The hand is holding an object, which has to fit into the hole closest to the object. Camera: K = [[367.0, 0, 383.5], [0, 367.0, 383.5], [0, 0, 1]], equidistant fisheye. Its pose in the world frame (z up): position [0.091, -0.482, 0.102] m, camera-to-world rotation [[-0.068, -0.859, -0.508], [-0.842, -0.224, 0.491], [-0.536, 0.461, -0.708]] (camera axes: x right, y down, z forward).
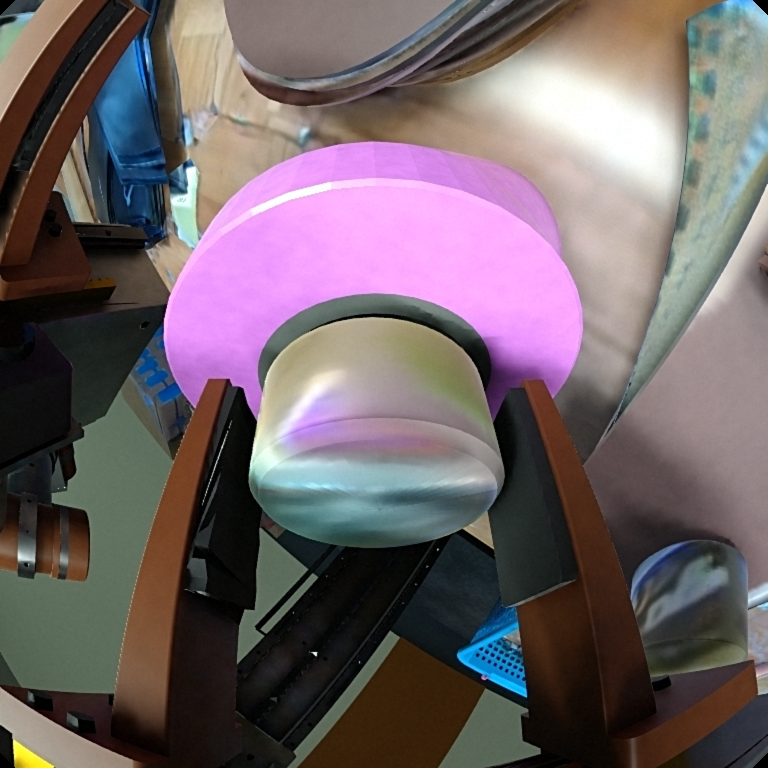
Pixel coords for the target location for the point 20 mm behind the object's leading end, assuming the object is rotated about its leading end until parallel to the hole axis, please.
(377, 500)

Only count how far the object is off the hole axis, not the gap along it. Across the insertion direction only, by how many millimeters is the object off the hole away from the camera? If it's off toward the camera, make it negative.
-8.8 mm

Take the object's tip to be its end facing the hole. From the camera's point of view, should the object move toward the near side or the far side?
Toward the far side.

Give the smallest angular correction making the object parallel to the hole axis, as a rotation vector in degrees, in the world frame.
[0, -6, -4]

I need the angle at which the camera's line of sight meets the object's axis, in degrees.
50°

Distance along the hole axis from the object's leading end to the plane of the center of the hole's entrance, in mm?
12.3 mm

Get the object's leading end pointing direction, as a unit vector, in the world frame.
[0.27, 0.54, -0.80]

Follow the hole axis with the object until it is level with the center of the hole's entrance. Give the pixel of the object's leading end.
(372, 366)

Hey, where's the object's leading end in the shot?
(374, 410)

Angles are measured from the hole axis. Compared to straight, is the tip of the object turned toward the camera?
No

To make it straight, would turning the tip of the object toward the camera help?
Yes

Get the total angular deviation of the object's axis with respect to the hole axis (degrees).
7°
